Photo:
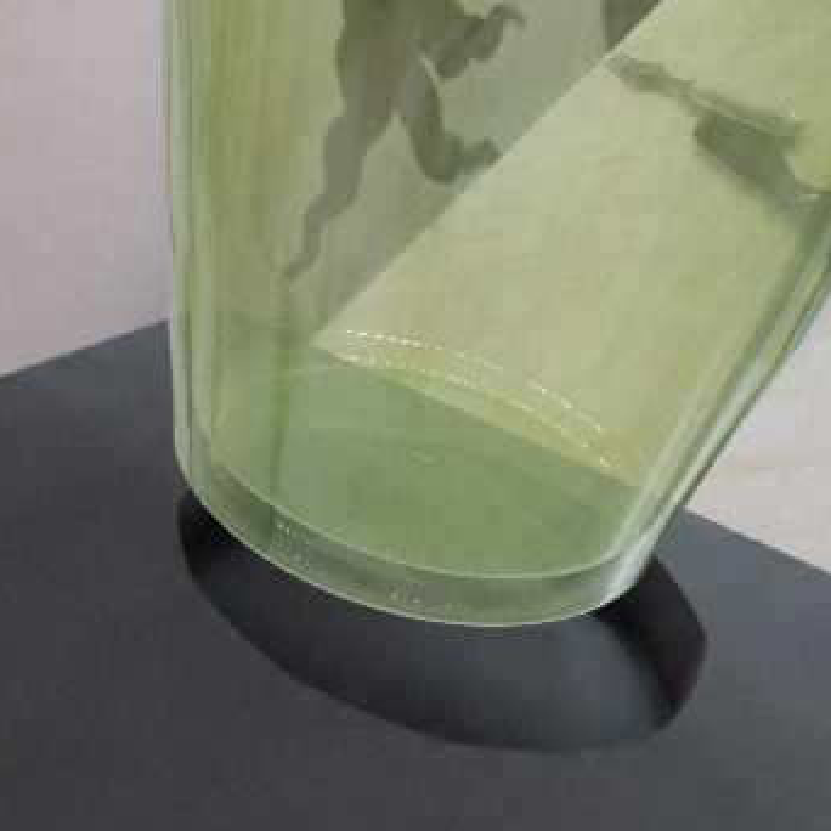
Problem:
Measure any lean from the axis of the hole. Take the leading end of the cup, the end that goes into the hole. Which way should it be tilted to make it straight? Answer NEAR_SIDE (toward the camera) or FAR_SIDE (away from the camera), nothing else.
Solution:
NEAR_SIDE
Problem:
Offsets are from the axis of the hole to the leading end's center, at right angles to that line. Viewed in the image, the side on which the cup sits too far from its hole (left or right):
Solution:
Left
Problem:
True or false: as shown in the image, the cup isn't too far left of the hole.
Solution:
False
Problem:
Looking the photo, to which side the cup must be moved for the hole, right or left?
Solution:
Right
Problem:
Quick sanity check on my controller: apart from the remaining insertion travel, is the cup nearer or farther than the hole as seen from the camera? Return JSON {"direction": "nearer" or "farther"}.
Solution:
{"direction": "farther"}
